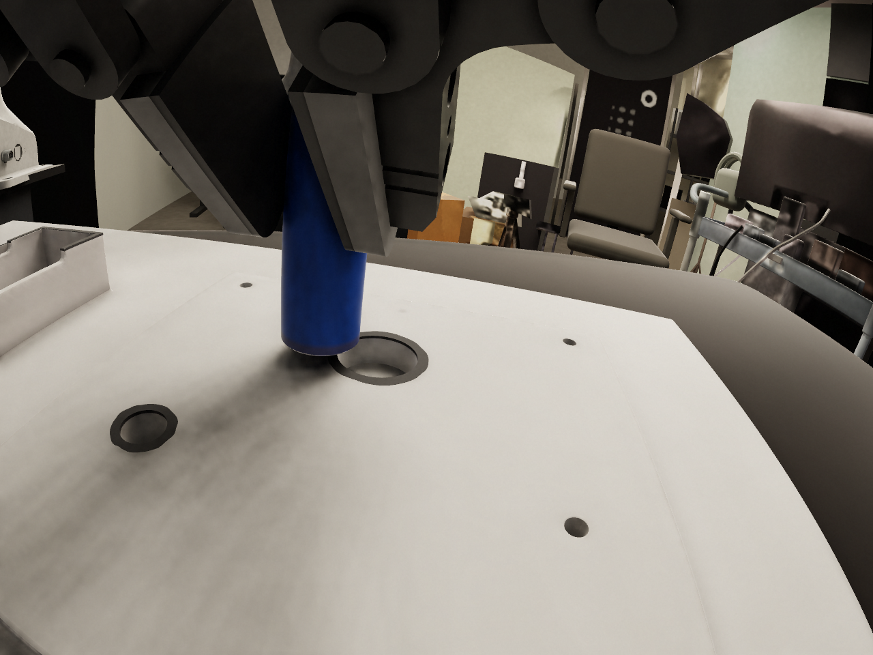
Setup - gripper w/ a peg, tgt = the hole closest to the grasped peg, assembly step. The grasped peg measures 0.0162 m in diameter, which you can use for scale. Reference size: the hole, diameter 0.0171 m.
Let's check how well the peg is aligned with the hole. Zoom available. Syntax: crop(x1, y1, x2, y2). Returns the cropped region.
crop(210, 160, 490, 440)
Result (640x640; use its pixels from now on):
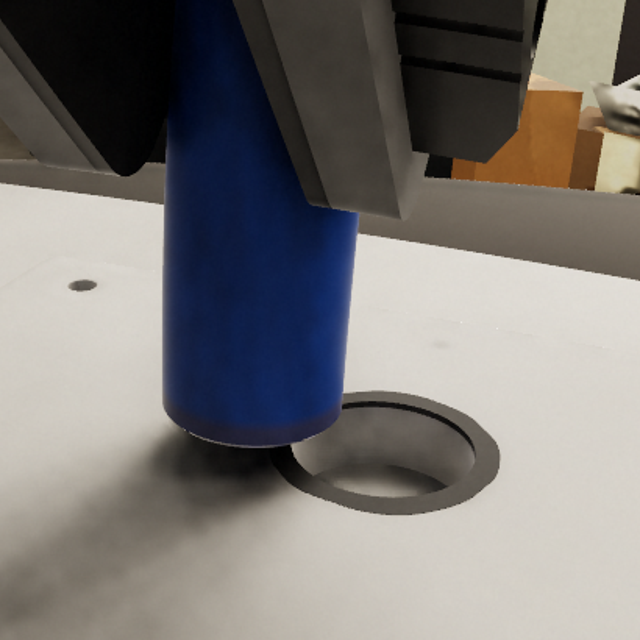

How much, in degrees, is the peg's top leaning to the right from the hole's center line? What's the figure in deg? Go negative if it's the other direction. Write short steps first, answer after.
Leading end at (252, 405)
20 mm back along its center line: (263, 187)
If it were straight, that would be at (258, 188)
The difference has a component of 4.1 px to the right
At about 12.13 px/mm, that's 4.1 / 12.13 = 0.3 mm
Its top leans asin(0.3 / 20) = 1° that way, so its leading end points to the left
=> 1

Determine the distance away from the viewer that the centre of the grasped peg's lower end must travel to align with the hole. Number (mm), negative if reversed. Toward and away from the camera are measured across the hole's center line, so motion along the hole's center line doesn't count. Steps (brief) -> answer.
Leading end at (252, 405), hole at (383, 445)
Gap along the axis ≈ 3.8 mm
Pushed straight in, it lands at (251, 441)
Its miss has a component of 2.4 px toward the viewer
Scale that way ≈ 5.59 px/mm
Offset = 2.4 / 5.59 = 0.4 mm
=> 0.4

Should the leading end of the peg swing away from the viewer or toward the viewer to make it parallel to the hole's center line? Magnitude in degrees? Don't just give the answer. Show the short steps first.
If it were straight, the peg would be seen about 61° from end-on
It's seen about 62° from end-on
Its top leans 62 - 61 = 1° away from the viewer, so its leading end points toward the viewer
=> 1 degree away

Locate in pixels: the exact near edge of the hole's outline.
(387, 497)

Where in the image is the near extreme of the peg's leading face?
(244, 450)

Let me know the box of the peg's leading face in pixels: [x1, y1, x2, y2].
[162, 365, 341, 450]

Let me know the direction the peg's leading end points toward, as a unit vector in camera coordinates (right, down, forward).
[-0.15, 0.89, 0.42]
